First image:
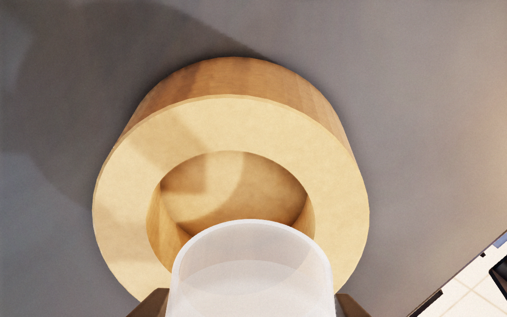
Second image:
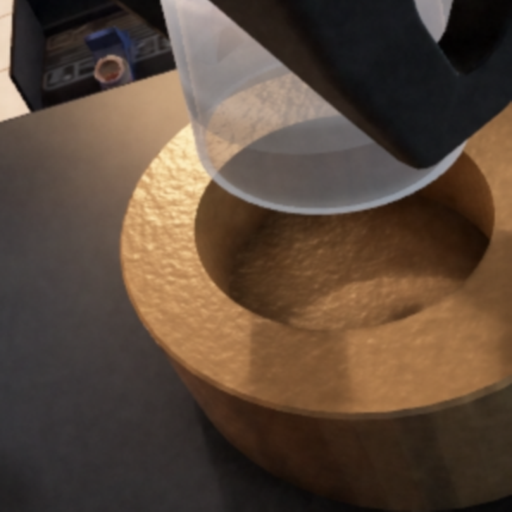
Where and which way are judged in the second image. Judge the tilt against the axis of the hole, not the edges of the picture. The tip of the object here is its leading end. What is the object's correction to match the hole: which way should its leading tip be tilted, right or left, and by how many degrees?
Right, 7 degrees

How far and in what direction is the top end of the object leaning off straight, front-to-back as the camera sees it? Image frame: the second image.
4° away from the camera

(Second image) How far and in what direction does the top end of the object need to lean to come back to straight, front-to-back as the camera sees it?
4° toward the camera

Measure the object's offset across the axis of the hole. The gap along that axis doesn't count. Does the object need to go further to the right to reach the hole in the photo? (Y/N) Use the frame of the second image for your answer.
N

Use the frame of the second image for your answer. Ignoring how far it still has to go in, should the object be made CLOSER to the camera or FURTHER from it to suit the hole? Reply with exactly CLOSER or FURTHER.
CLOSER

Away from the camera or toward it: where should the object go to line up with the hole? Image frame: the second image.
Toward it

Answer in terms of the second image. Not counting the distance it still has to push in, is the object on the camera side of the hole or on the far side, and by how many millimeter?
On the far side, 8.4 mm.
